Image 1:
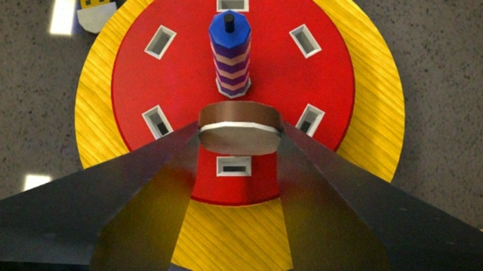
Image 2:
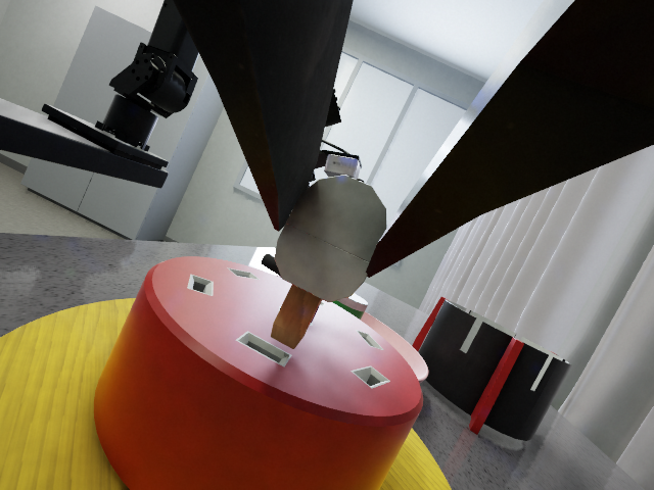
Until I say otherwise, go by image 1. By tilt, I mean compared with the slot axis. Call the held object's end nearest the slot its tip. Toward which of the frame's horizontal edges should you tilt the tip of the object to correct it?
Toward the top edge

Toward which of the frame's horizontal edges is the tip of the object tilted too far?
Toward the bottom edge

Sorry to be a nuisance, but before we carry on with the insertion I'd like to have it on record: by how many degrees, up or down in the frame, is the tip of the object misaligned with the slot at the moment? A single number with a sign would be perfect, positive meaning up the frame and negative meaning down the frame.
-6°

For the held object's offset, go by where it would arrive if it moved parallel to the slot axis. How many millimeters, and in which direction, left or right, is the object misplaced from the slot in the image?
3.0 mm, right

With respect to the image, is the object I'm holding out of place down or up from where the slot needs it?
up
